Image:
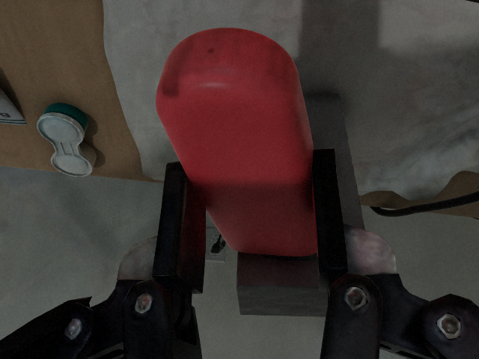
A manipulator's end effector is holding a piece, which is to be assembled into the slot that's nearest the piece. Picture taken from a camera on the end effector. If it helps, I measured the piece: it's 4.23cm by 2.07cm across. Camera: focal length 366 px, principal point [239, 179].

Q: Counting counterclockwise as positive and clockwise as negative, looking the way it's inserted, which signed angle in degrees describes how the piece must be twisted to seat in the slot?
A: 7°

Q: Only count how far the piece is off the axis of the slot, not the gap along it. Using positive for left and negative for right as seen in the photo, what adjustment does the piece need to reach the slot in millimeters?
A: -13.5 mm

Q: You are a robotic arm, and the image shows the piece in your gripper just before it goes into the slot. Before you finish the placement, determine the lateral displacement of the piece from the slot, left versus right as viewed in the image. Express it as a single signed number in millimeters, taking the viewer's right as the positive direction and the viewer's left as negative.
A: -13.5 mm

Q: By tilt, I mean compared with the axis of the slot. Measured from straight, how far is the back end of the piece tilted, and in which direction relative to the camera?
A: 8°, toward the camera

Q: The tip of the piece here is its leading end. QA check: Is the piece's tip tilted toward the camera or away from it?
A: The tip is tilted 8° away from the camera.

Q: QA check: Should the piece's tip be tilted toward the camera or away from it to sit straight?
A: The tip should be tilted 8° toward the camera.

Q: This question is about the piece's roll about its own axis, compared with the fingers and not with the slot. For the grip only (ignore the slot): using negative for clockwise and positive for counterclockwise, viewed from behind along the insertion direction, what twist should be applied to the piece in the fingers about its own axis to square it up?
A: 7°

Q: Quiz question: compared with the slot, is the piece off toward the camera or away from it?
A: Toward it

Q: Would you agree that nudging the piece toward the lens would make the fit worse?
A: Yes

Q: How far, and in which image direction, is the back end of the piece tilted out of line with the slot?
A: 8° to the left
